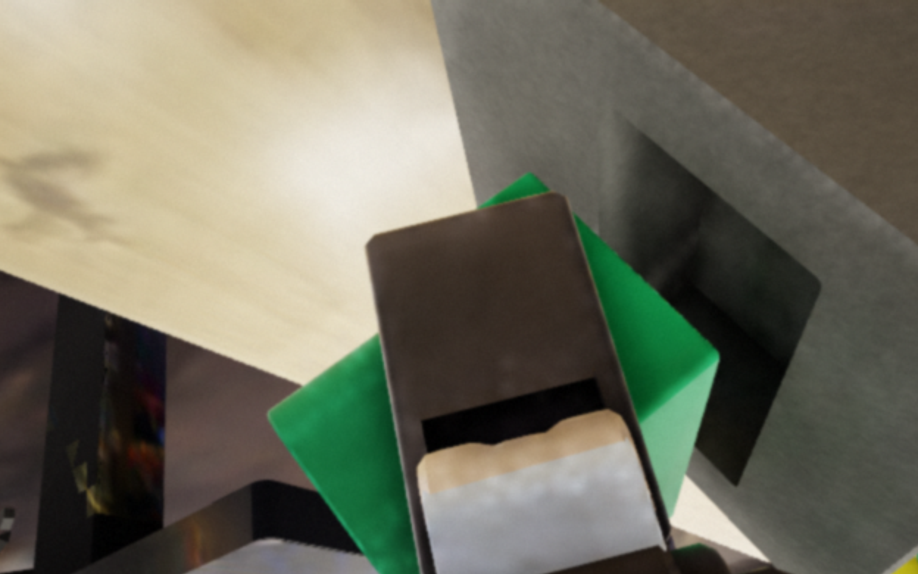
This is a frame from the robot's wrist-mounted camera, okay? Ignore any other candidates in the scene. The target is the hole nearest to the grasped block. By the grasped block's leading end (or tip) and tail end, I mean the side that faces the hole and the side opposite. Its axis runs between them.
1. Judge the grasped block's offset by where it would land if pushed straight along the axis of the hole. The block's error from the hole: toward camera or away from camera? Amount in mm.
Toward camera, 3.1 mm.
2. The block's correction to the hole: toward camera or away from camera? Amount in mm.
Away from camera, 3.1 mm.
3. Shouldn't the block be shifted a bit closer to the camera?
No
